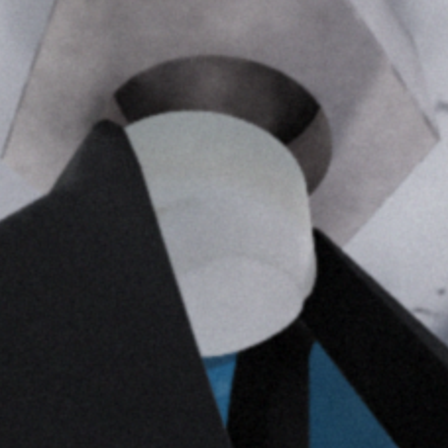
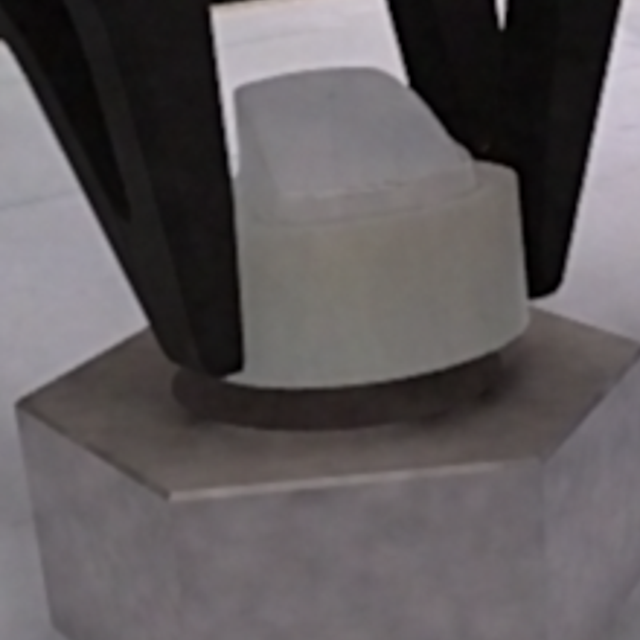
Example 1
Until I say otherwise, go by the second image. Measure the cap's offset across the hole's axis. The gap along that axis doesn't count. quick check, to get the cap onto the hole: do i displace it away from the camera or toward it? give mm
away from the camera, 5.1 mm

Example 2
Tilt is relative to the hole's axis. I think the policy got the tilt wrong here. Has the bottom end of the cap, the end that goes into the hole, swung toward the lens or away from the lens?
toward

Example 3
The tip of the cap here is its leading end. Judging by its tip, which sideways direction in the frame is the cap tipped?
Right

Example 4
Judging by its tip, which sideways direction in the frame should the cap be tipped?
Left

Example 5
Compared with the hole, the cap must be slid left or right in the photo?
Left

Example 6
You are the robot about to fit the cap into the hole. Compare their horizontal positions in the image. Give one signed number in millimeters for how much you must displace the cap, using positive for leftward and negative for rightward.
+3.2 mm
